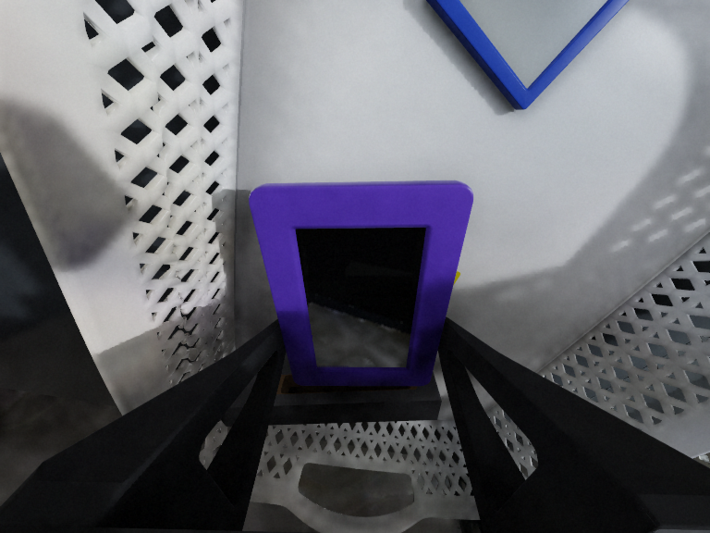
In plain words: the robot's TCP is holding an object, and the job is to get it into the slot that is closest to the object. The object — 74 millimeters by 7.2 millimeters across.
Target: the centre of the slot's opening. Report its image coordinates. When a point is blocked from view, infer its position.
(345, 381)

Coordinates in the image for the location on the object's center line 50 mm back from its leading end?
(360, 312)

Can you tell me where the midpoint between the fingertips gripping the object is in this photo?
(361, 327)

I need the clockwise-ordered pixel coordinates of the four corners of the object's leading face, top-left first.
(300, 375), (423, 375), (426, 387), (297, 386)

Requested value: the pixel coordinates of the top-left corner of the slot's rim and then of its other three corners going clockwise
(284, 375), (408, 370), (411, 388), (279, 393)

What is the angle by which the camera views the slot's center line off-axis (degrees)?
31°

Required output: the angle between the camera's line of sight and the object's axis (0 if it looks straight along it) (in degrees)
33°

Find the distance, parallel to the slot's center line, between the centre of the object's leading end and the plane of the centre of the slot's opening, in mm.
12.4 mm

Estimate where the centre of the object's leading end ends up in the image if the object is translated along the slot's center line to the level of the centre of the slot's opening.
(362, 393)

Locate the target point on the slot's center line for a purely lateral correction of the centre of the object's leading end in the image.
(343, 369)

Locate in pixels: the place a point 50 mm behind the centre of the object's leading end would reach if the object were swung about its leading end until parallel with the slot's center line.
(354, 316)

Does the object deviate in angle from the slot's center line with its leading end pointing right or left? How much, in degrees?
left, 4°

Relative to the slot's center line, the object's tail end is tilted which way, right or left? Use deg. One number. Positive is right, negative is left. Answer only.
4

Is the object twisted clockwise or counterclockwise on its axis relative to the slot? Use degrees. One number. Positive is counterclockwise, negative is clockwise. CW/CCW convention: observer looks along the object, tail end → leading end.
-1

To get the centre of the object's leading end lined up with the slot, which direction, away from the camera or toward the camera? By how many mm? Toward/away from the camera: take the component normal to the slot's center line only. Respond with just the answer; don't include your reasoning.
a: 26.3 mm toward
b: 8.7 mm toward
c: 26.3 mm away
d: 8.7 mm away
d

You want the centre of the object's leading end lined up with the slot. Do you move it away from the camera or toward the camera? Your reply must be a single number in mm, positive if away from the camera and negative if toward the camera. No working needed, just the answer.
8.7

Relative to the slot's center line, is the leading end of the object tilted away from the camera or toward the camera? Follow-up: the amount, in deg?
toward, 2°

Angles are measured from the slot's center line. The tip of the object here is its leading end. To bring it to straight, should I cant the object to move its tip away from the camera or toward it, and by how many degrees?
Tip away from the camera, 2°
